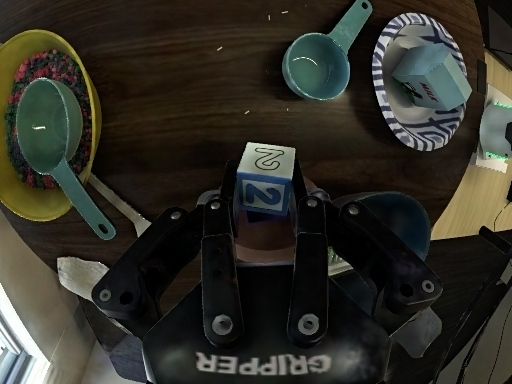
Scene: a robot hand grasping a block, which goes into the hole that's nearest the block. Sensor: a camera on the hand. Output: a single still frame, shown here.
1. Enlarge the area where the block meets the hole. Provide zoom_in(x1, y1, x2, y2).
zoom_in(190, 150, 330, 290)
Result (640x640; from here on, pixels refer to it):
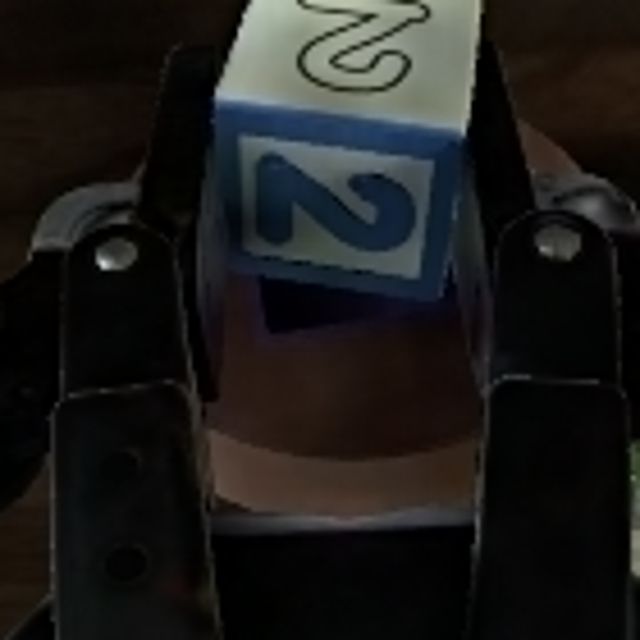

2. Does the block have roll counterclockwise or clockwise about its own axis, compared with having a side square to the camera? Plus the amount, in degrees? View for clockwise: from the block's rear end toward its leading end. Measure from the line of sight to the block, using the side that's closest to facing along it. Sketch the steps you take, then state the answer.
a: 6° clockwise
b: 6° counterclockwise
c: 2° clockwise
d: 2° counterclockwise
Across its leading end, its midline runs from [243, 194] to [451, 222]
Square to the camera, that would run from [241, 202] to [451, 214]
So it's rolled about 6° clockwise
=> a

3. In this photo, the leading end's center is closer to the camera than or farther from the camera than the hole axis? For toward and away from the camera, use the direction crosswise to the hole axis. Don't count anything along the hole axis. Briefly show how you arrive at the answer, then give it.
Leading end at [346, 208], hole at [356, 238]
Gap along the axis ≈ 12.0 mm
Pushed straight in, it lands at [349, 265]
Its miss has a component of 26.6 px closer to the camera
Scale that way ≈ 4.74 px/mm
Offset = 26.6 / 4.74 = 5.6 mm
=> closer

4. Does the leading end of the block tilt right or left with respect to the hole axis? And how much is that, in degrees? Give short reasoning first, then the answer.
Leading end at [346, 208]
30 mm back along its center line: [356, 40]
If it were straight, that would be at [339, 37]
The difference has a component of 16.9 px right
At about 7.96 px/mm, that's 16.9 / 7.96 = 2.1 mm
Its rear end leans asin(2.1 / 30) = 4° that way, so its leading end points left
=> left, 4°

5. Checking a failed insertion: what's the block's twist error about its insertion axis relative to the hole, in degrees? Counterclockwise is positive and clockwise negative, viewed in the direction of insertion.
-19°

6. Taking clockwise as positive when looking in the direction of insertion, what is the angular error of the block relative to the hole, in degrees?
19°

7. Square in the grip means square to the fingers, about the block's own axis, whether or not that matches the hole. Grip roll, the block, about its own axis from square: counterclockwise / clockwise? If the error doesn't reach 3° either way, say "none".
clockwise

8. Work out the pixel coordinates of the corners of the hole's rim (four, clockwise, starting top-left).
[241, 182], [432, 154], [484, 301], [267, 336]

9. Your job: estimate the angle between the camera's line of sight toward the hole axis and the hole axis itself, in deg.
44°

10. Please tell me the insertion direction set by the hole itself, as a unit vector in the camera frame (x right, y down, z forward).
[0.06, 0.73, 0.68]

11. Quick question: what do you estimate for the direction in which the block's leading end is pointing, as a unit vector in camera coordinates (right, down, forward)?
[-0.01, 0.71, 0.70]

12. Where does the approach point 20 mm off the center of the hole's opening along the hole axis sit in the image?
[352, 140]
